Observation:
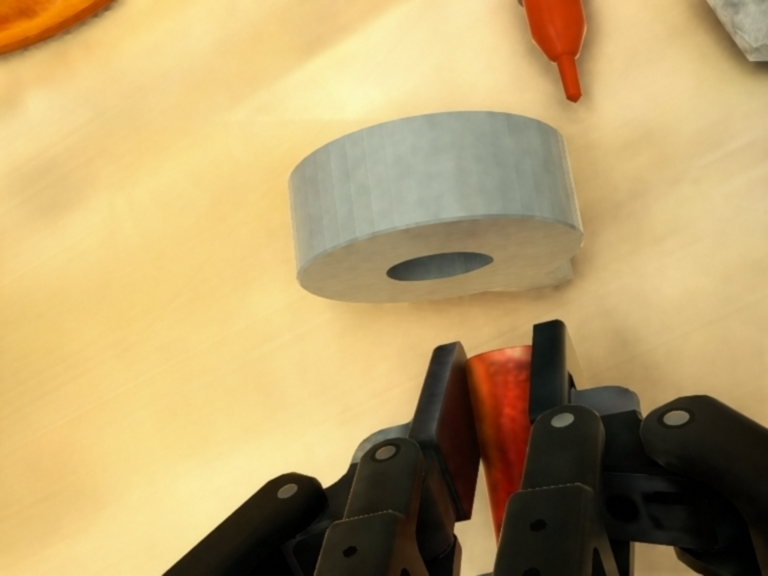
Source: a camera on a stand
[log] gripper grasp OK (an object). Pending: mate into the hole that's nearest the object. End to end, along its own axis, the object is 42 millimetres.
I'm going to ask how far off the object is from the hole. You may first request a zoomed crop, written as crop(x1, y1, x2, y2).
crop(300, 180, 610, 490)
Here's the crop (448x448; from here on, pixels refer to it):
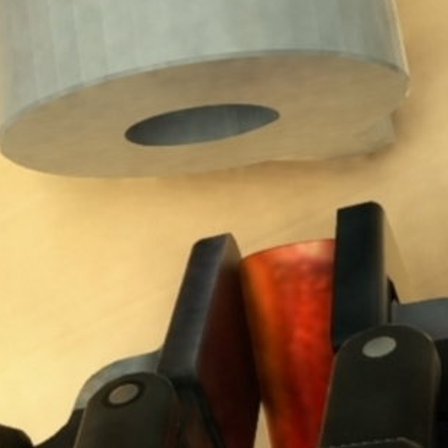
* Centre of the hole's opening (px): (202, 125)
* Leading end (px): (301, 251)
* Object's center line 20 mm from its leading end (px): (324, 380)
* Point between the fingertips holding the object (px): (305, 275)
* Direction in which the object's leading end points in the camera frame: [-0.14, -0.96, 0.26]

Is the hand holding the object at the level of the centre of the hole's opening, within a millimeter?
No
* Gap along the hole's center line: 20.8 mm
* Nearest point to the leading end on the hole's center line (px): (221, 257)
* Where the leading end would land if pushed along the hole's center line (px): (280, 122)

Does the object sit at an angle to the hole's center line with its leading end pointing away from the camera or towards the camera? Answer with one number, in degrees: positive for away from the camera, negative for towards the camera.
1

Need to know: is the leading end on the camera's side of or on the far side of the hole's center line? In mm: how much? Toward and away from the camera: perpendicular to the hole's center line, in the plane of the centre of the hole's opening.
Far side, 5.4 mm

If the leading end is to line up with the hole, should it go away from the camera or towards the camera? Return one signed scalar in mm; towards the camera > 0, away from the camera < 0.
5.4
